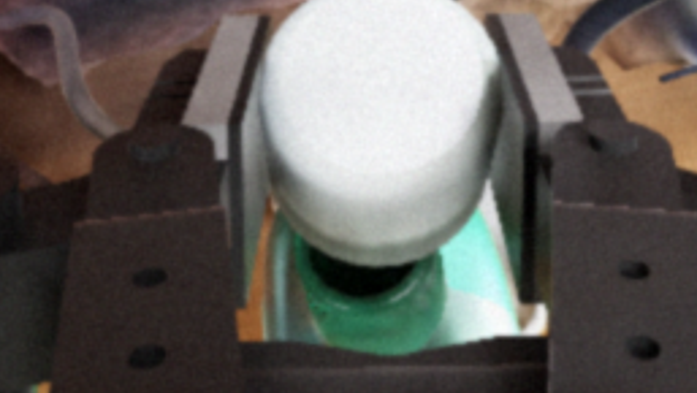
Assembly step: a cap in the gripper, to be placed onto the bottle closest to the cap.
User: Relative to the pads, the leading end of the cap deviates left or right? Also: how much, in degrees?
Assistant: 0°

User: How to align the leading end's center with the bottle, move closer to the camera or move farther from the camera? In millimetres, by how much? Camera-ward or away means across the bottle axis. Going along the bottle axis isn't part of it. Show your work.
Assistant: Leading end at (379, 152), bottle at (364, 237)
Gap along the axis ≈ 22.9 mm
Pushed straight on, it lands at (393, 224)
Its miss has a component of 5.5 px farther from the camera
Scale that way ≈ 6.26 px/mm
Offset = 5.5 / 6.26 = 0.9 mm
Answer: Closer, 0.9 mm

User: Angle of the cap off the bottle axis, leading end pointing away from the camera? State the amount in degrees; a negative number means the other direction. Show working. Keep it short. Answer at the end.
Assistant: Leading end at (379, 152)
20 mm back along its center line: (381, 88)
If it were straight, that would be at (363, 75)
The difference has a component of 15.8 px closer to the camera
At about 6.9 px/mm, that's 15.8 / 6.9 = 2.3 mm
Its rear end leans asin(2.3 / 20) = 7° that way, so its leading end points farther from the camera
Answer: +7

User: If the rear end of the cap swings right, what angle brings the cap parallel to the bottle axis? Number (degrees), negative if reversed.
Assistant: -5

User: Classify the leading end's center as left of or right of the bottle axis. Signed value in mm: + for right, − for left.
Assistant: +4.8

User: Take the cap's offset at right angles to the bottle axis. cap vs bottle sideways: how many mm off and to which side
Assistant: 4.8 mm, right
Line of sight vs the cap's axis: 23°
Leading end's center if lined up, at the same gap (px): (346, 166)
